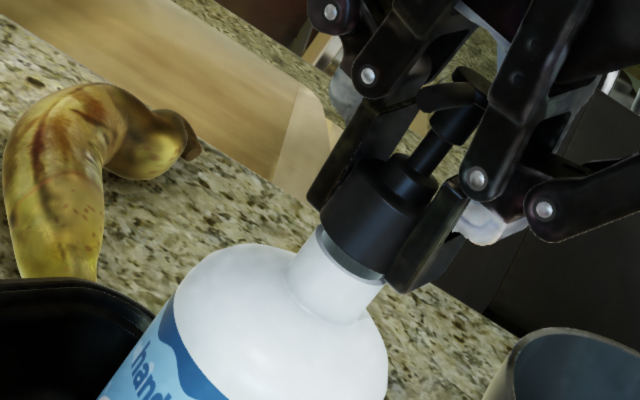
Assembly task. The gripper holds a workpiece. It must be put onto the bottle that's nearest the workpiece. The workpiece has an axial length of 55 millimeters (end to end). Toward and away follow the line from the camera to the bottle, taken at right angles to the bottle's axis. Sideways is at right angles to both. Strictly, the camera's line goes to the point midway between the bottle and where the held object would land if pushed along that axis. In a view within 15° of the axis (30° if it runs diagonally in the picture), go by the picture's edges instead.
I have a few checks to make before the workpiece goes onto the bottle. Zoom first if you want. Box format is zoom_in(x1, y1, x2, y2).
zoom_in(280, 60, 580, 360)
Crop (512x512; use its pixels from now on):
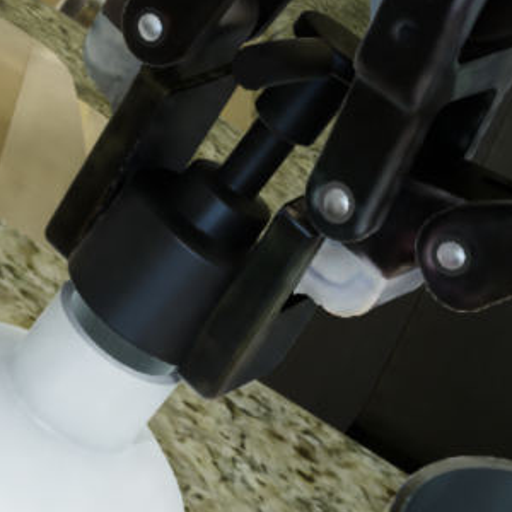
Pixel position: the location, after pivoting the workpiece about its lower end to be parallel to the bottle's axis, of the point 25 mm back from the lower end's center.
(227, 195)
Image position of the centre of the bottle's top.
(124, 329)
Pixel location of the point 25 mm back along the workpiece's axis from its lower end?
(229, 192)
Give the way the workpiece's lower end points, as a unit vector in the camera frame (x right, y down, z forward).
[-0.56, 0.74, 0.37]
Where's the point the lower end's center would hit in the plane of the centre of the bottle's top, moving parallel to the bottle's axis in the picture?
(127, 323)
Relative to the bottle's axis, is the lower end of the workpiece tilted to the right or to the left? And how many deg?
0°
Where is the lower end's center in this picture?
(137, 310)
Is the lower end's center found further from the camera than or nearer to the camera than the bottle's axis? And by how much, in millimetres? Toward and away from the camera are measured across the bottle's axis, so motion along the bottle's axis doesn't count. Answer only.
3 mm further
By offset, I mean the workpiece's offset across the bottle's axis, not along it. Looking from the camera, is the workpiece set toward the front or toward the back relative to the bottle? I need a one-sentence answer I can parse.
It is set toward the back.
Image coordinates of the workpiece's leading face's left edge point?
(68, 256)
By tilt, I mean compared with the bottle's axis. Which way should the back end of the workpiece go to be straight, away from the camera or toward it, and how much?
Toward the camera, 4 degrees.
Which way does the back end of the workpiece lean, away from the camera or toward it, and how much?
Away from the camera, 4 degrees.
